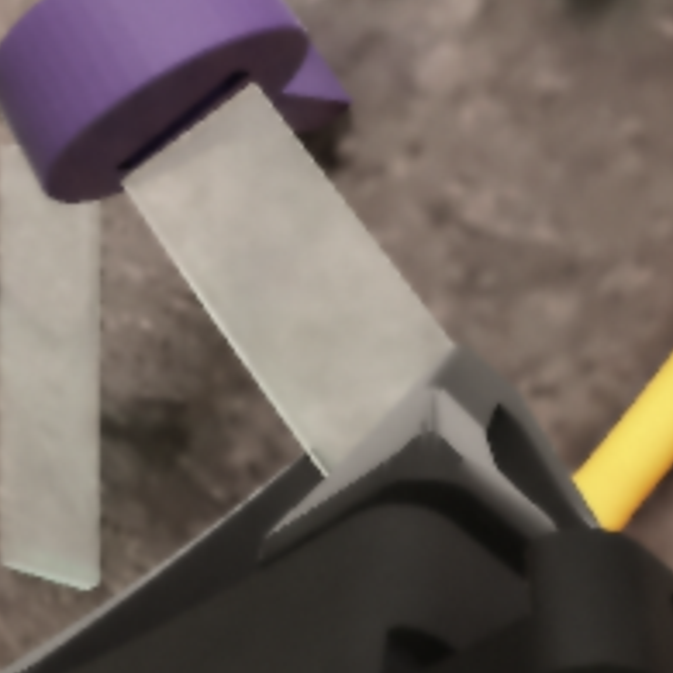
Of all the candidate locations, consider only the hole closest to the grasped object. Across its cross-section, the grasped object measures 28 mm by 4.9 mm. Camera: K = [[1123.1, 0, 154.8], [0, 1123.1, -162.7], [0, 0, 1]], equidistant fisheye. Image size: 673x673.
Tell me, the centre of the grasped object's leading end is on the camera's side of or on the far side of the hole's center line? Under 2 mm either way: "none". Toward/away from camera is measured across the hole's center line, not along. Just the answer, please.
none
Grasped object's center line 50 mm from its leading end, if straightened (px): [350, 386]
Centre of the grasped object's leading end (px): [189, 134]
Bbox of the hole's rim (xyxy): [111, 70, 252, 170]
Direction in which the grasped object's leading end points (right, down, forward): [-0.53, -0.68, 0.50]
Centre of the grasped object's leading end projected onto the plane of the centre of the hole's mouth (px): [182, 122]
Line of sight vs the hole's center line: 74°
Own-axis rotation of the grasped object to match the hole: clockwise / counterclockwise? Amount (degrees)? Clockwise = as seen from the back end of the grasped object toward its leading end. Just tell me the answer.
Counterclockwise, 17°
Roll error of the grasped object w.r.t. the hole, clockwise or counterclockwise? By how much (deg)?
Clockwise, 17°
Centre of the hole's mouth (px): [181, 122]
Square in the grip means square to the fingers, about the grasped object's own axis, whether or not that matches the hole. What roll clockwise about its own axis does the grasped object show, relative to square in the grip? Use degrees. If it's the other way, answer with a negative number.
+18
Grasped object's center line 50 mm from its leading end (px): [364, 376]
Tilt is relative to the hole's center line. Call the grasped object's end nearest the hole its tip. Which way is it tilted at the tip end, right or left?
left
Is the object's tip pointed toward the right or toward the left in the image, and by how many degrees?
Toward the left, 3°
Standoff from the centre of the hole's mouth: 2.5 mm
